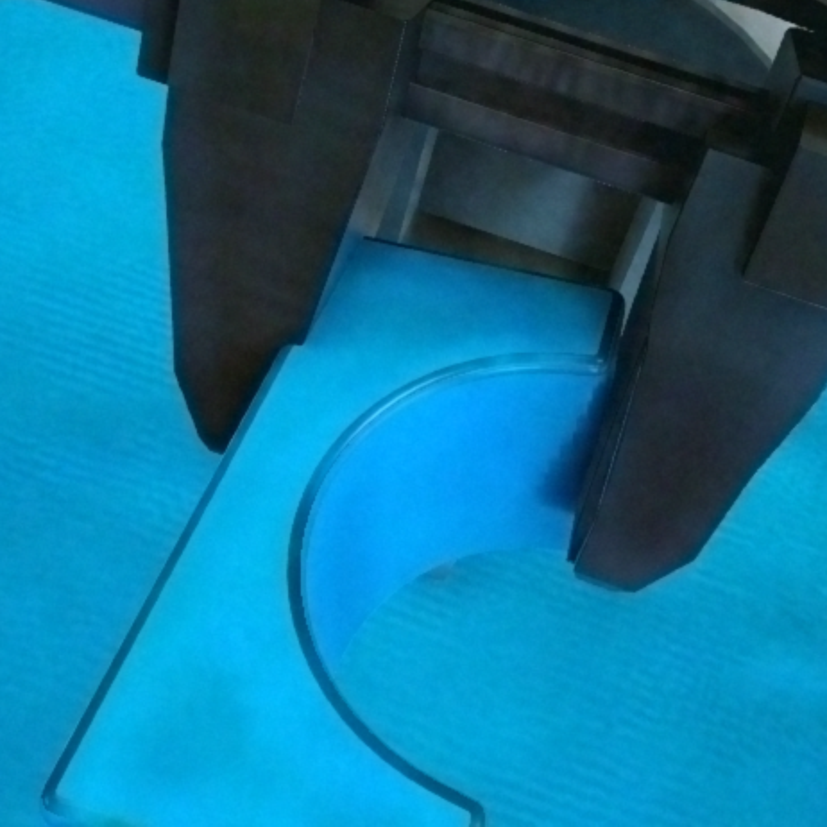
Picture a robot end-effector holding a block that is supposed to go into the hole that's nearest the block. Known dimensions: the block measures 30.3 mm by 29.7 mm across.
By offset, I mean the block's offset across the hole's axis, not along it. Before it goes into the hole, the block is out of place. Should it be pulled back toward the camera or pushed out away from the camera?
Pushed out
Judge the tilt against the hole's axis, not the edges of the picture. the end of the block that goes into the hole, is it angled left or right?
right
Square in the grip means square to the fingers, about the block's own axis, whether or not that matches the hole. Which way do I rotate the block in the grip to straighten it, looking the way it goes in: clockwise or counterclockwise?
clockwise
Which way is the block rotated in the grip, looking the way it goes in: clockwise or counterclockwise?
counterclockwise
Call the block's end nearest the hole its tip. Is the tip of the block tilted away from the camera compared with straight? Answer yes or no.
no
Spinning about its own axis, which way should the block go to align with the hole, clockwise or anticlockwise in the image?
It should go clockwise.
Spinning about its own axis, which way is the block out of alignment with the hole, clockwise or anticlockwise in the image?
It's out anticlockwise.
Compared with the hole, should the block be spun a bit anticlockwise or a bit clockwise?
clockwise
